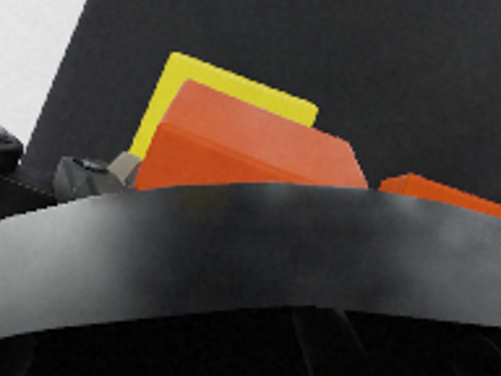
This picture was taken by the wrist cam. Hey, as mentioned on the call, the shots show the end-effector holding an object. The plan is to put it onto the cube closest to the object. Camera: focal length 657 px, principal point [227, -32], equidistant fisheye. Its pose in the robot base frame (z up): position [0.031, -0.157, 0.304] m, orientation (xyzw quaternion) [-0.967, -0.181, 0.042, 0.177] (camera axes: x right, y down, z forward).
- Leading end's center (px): [235, 187]
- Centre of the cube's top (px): [215, 151]
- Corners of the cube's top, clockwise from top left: [171, 49], [319, 104], [262, 256], [109, 194]
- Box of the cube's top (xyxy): [109, 49, 319, 256]
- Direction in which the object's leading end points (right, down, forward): [0.06, -0.03, 1.00]
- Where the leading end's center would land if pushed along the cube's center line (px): [235, 188]
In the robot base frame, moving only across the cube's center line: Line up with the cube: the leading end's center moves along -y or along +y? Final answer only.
+y
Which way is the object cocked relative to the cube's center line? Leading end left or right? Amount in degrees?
Can't tell exactly from this view: probably between 14 degrees left and 26 degrees right. A closer look or another angle would help.
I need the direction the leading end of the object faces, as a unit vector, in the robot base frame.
[-0.10, 0.37, -0.92]
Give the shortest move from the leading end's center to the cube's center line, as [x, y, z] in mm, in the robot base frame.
[-9.7, 8.4, 0.0]
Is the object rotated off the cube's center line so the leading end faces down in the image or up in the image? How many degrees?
Can't tell exactly from this view: somewhere between 48 degrees up and 9 degrees up. I'd look again from closer, or from another side.
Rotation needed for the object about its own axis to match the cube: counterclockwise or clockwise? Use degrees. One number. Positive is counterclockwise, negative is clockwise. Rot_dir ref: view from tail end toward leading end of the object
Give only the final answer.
2
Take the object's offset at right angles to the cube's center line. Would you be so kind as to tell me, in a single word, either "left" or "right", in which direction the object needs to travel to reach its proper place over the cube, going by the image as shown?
left
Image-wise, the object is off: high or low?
Low
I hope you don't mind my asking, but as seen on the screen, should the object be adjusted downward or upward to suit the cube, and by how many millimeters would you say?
Upward, 11 mm
